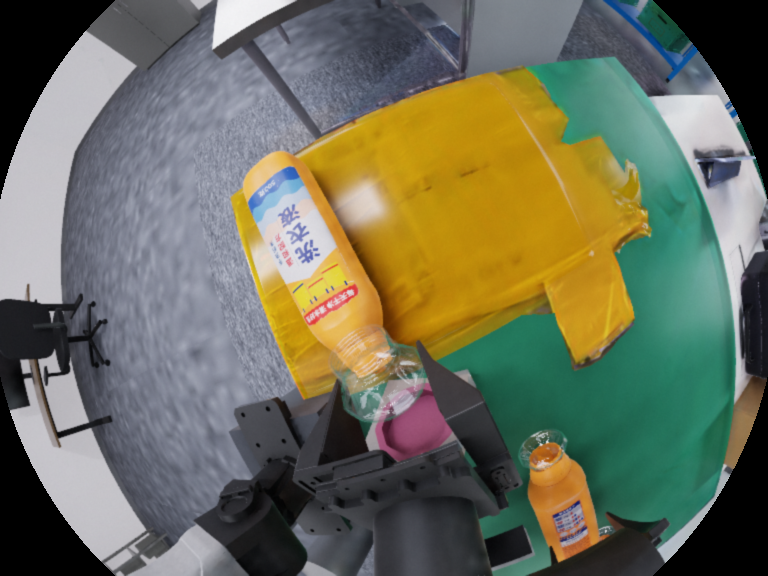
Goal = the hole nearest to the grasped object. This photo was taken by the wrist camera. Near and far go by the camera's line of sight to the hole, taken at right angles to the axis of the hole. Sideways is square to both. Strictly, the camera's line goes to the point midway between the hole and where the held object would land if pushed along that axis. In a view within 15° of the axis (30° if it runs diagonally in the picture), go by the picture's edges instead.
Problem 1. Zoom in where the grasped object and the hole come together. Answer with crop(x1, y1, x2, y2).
crop(340, 330, 540, 530)
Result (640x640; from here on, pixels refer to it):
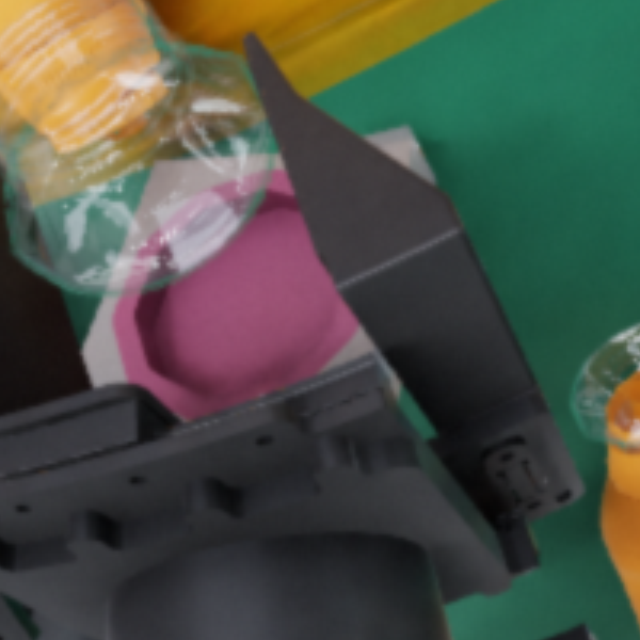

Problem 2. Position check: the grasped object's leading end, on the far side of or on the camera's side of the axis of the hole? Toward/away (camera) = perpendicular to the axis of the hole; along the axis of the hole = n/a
Camera's side

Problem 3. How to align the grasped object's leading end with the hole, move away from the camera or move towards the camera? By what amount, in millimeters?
Away, 14 mm

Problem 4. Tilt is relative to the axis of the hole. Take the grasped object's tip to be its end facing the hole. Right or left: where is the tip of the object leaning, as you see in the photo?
left
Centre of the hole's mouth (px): (236, 288)
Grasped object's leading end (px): (151, 182)
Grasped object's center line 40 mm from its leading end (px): (57, 64)
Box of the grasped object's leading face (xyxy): [35, 79, 279, 299]
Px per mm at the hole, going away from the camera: 2.7
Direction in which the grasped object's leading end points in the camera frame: [0.47, 0.78, 0.41]
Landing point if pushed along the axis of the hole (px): (275, 305)
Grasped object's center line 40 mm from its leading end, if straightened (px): (47, 71)
